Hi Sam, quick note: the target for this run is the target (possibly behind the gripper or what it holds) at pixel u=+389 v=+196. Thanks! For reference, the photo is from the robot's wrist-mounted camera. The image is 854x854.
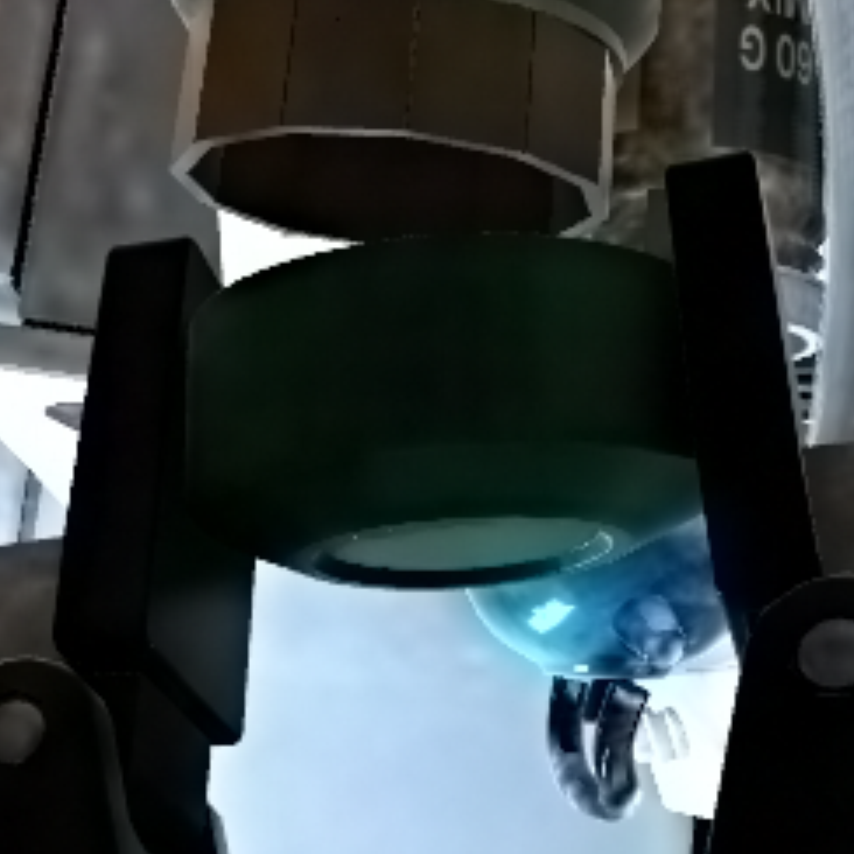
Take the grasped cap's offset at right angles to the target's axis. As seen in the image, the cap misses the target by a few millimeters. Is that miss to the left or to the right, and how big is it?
To the right, 5.6 mm

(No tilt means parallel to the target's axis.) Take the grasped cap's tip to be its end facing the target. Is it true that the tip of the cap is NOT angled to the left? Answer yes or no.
no

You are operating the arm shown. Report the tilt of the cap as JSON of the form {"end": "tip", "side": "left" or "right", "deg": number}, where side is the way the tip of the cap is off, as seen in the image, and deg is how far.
{"end": "tip", "side": "left", "deg": 7.7}

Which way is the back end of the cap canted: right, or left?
It's canted right.

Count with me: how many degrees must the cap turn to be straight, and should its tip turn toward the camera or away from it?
8.2 degrees, toward the camera.

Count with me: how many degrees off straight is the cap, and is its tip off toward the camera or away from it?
8.2 degrees, away from the camera.
